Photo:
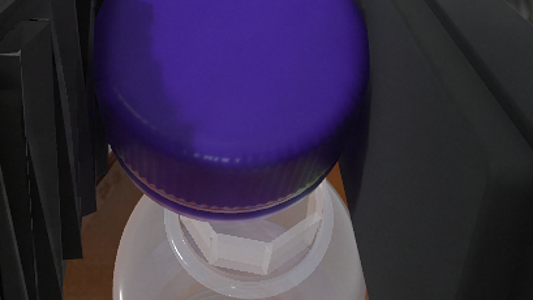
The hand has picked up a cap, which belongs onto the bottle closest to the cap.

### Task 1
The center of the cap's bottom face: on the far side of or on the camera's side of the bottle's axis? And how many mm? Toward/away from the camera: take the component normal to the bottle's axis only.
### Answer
Camera's side, 3 mm
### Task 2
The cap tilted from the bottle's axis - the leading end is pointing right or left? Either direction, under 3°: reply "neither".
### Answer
neither
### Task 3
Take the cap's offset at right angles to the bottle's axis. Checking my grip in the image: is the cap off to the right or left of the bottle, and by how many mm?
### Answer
Left, 5 mm
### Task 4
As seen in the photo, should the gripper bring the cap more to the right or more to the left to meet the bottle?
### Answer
It should bring it more to the right.
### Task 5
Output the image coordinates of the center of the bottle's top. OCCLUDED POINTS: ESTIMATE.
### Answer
[253, 176]
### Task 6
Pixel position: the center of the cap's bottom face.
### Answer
[227, 110]
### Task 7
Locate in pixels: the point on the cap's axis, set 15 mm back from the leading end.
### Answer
[232, 39]
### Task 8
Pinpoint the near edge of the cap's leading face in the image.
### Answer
[213, 224]
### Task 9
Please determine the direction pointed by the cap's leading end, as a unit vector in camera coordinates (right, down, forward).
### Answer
[-0.06, 0.55, 0.83]
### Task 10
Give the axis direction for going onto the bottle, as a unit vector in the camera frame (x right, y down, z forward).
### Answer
[-0.04, 0.55, 0.83]
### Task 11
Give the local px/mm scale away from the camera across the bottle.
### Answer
5.7
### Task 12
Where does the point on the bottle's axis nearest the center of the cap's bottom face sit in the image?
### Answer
[265, 93]
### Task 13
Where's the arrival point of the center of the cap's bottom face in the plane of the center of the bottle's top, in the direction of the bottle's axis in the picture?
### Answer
[223, 191]
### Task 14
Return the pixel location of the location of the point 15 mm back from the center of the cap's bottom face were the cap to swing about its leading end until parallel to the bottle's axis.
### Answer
[230, 39]
